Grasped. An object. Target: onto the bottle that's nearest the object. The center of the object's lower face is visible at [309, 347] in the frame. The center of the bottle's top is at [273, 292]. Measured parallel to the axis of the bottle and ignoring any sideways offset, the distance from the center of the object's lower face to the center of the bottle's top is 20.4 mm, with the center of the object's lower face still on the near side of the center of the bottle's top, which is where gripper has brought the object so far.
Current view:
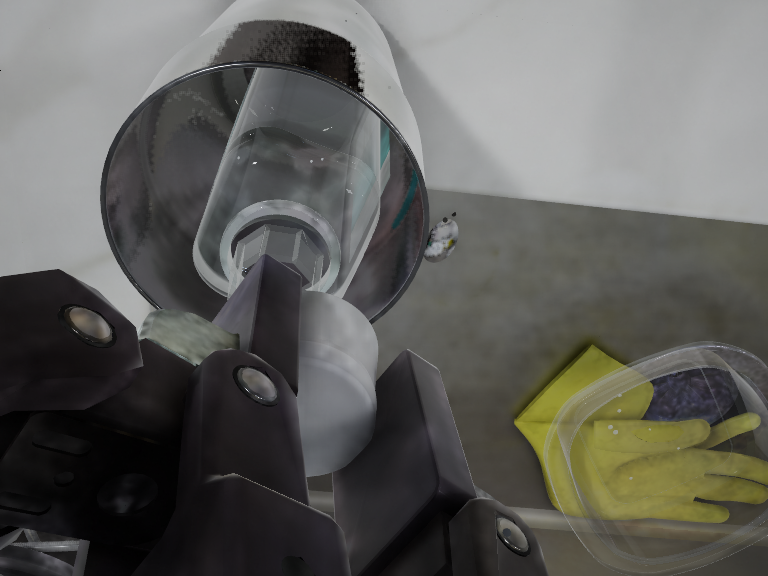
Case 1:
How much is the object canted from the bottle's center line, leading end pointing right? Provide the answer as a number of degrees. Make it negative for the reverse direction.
1
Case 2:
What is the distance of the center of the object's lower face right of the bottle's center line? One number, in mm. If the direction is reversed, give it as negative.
7.7
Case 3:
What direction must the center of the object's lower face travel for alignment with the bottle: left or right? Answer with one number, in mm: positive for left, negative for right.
7.7
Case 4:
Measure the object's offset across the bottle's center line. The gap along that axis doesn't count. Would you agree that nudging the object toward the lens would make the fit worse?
Yes
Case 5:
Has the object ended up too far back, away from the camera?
No
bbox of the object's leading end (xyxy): [240, 289, 378, 400]
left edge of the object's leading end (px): [240, 336]
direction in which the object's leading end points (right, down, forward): [0.02, -0.54, 0.84]
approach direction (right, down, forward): [0.00, -0.54, 0.84]
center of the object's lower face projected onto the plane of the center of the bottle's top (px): [316, 281]
